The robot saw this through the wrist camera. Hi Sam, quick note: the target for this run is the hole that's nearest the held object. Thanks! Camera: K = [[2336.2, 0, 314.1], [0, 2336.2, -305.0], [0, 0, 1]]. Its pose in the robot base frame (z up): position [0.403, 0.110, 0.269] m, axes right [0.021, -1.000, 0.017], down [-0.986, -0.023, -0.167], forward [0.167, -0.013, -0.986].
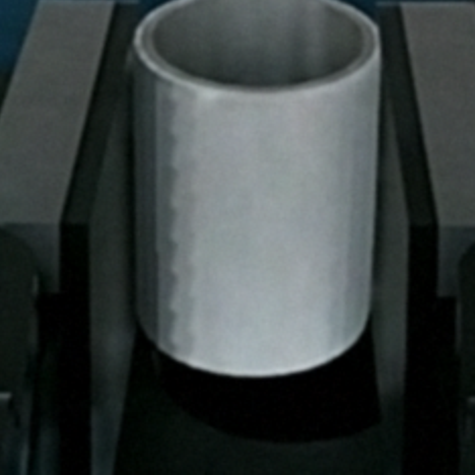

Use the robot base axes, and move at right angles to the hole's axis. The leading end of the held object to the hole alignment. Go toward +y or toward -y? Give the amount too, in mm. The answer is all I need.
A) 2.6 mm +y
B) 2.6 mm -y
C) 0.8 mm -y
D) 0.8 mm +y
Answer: B

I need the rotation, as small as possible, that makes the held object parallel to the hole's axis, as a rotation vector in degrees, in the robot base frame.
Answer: [0, -4, 0]
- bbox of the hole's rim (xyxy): [152, 270, 424, 442]
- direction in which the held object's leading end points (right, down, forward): [-0.03, 0.95, 0.30]
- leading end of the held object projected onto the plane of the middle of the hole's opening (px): (250, 427)

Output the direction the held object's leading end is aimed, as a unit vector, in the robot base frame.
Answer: [-0.89, 0.00, -0.46]
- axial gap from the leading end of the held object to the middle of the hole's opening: 9.6 mm

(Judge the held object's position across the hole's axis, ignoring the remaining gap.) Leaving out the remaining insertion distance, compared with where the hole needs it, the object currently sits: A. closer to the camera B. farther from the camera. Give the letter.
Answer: A
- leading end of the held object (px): (252, 311)
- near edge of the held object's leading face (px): (250, 379)
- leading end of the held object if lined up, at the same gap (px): (292, 240)

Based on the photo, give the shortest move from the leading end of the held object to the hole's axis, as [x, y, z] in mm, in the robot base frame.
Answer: [4.4, -2.6, -7.2]
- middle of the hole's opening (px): (289, 351)

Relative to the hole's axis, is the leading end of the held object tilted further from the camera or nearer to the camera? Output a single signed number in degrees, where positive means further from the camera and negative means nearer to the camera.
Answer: -4
